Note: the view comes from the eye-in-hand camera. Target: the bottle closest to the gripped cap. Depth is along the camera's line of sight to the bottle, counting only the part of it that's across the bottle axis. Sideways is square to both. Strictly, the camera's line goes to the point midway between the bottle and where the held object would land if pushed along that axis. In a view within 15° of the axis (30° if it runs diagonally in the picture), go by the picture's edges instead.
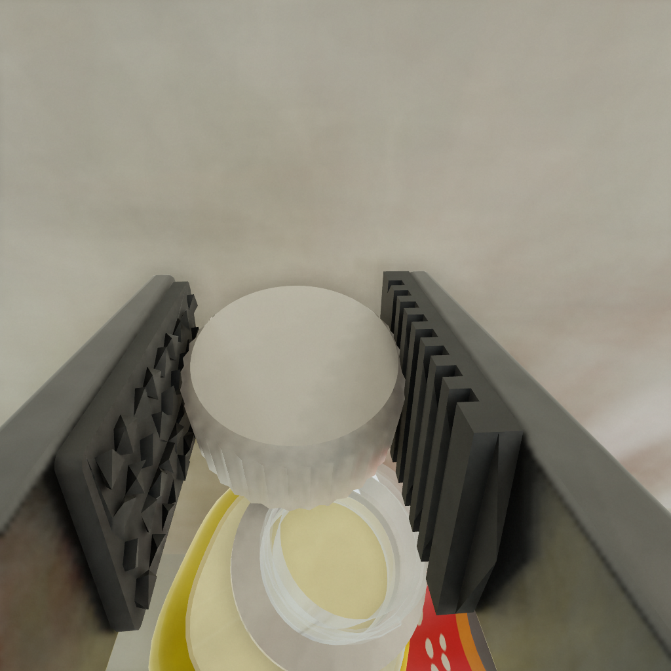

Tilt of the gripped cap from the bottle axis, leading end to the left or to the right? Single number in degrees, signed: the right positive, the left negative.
10

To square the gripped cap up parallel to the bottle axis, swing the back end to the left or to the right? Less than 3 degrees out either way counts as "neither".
Right

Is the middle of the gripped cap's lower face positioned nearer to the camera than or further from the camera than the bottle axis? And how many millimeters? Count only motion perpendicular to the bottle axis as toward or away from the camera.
Further, 8.7 mm

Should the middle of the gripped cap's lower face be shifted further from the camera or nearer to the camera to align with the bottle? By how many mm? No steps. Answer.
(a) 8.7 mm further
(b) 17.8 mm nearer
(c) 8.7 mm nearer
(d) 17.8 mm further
c
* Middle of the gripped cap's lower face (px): (297, 415)
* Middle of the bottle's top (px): (354, 531)
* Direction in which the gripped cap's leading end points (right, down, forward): [-0.05, 0.68, 0.73]
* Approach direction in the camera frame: [-0.24, 0.65, 0.72]
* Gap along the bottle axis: 5.9 mm
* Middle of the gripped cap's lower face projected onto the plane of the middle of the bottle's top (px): (291, 434)
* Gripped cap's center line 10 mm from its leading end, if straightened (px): (310, 379)
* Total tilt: 11 degrees
